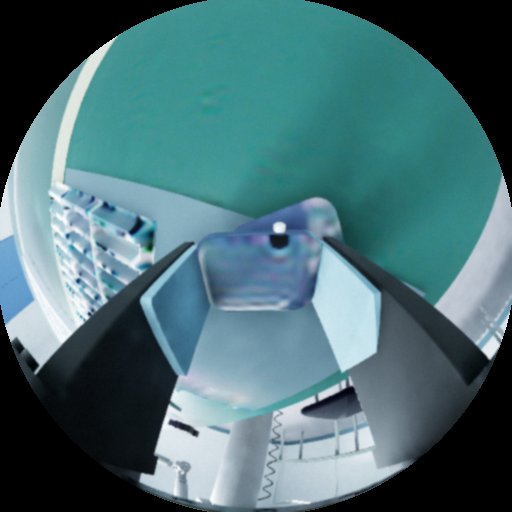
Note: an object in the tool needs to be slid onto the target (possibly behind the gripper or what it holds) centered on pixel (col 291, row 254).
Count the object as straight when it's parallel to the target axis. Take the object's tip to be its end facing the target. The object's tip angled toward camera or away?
toward
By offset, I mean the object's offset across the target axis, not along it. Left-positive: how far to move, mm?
-12.1 mm
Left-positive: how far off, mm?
12.1 mm
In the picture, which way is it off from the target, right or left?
left
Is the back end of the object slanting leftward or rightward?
It slants rightward.
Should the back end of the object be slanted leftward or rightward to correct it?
It should be slanted leftward.
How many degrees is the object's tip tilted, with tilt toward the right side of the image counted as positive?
-10°
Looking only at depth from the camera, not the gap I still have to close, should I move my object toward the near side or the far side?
Toward the near side.
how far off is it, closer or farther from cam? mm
farther, 4.1 mm
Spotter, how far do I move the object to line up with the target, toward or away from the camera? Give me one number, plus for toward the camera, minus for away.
+4.1 mm
